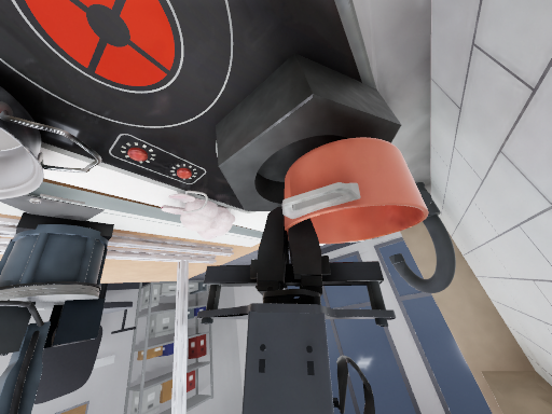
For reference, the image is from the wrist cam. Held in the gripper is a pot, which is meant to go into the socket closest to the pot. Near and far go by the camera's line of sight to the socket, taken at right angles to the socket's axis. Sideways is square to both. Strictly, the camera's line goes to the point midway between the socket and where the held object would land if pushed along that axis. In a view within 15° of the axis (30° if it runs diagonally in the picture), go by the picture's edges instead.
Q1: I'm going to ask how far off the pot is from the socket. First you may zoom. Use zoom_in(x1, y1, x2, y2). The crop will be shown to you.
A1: zoom_in(140, 0, 460, 320)
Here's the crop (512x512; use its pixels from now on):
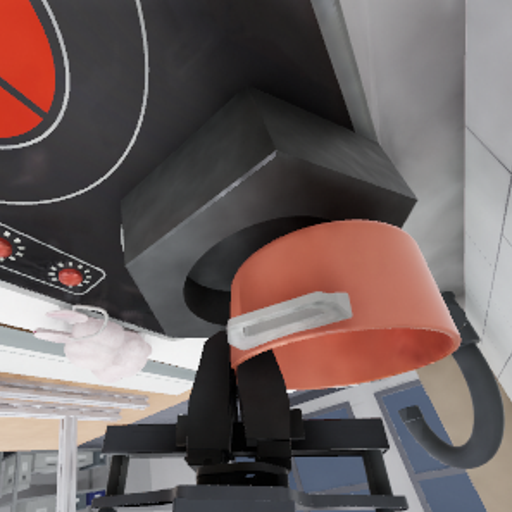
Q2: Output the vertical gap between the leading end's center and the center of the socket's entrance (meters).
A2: 0.007 m
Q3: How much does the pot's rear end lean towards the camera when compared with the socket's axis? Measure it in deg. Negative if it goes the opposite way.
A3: -1
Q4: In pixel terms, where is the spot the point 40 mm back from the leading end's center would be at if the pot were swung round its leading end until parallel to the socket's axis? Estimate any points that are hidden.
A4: (349, 356)
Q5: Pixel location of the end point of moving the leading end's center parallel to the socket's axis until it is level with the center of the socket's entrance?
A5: (311, 265)
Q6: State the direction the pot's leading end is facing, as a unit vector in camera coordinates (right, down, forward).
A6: [-0.05, -0.92, 0.38]
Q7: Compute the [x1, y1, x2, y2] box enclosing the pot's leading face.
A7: [234, 216, 411, 312]
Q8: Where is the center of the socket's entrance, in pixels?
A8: (267, 283)
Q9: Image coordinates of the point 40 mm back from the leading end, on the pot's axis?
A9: (333, 360)
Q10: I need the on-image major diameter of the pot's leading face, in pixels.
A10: 181 px
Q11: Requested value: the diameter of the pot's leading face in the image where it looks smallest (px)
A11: 87 px
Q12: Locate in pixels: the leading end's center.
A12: (316, 276)
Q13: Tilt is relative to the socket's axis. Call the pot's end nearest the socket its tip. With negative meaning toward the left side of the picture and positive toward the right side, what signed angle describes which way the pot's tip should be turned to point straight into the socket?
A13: -9°
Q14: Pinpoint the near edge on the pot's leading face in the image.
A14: (305, 224)
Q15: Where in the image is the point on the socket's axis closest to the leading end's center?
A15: (271, 295)
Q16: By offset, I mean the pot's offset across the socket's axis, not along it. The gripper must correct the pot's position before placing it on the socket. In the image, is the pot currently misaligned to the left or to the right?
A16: To the right
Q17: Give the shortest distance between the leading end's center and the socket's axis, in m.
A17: 0.022 m
